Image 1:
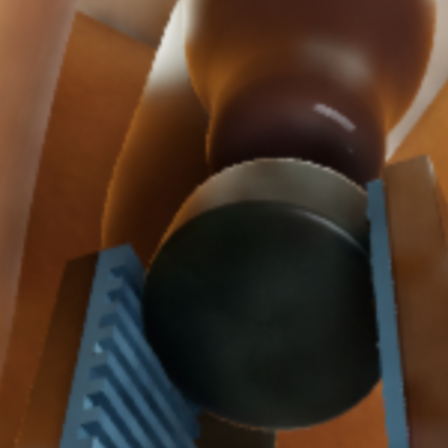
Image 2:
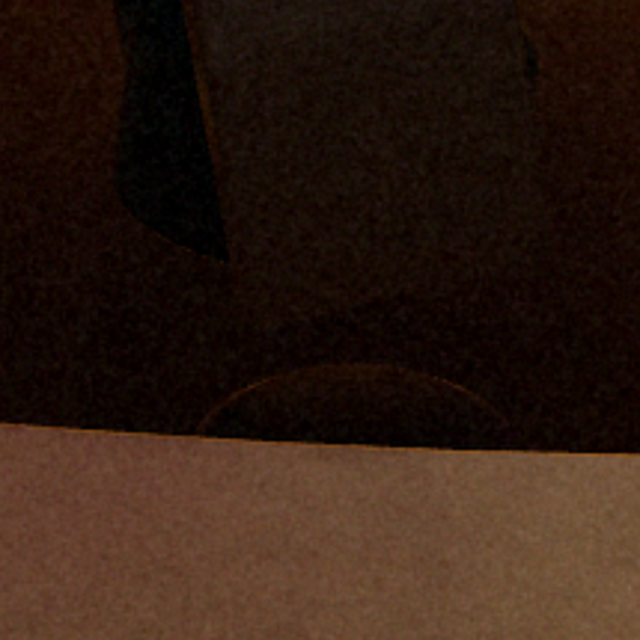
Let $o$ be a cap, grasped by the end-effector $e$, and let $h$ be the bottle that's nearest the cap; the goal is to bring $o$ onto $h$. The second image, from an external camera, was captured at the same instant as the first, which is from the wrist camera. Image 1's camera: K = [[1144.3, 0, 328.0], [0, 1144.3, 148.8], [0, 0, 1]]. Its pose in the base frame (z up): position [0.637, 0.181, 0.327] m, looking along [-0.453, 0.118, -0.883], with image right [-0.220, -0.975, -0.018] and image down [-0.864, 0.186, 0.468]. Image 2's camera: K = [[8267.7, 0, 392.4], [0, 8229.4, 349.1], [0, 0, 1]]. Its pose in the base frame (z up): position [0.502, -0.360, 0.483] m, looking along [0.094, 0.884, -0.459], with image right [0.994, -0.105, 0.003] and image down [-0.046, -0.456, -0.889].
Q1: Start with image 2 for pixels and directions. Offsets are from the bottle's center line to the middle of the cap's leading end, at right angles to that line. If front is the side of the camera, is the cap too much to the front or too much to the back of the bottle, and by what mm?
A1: Too much to the back, 0.9 mm.
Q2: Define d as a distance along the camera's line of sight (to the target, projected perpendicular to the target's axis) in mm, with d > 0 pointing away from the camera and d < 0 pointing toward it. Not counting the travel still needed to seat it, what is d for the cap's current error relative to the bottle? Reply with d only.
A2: 0.9
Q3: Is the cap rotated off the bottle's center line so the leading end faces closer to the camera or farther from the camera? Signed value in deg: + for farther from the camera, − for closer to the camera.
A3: -4
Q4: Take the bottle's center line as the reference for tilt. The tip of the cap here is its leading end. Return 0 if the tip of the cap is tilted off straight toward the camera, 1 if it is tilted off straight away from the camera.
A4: 0
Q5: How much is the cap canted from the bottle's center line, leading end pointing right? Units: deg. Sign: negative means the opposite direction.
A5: -7
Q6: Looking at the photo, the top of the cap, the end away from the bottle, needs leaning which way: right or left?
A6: left
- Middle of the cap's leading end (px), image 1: [284, 267]
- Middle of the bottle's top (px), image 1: [294, 180]
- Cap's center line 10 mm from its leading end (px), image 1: [272, 304]
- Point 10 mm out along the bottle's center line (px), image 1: [290, 216]
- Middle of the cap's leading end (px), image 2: [313, 206]
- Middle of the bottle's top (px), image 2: [354, 415]
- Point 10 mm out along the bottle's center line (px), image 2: [354, 301]
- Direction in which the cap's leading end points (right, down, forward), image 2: [-0.13, 0.91, 0.39]
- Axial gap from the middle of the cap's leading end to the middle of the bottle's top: 17.8 mm
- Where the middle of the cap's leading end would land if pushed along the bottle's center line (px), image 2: [314, 409]
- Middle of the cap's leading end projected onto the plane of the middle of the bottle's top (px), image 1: [290, 199]
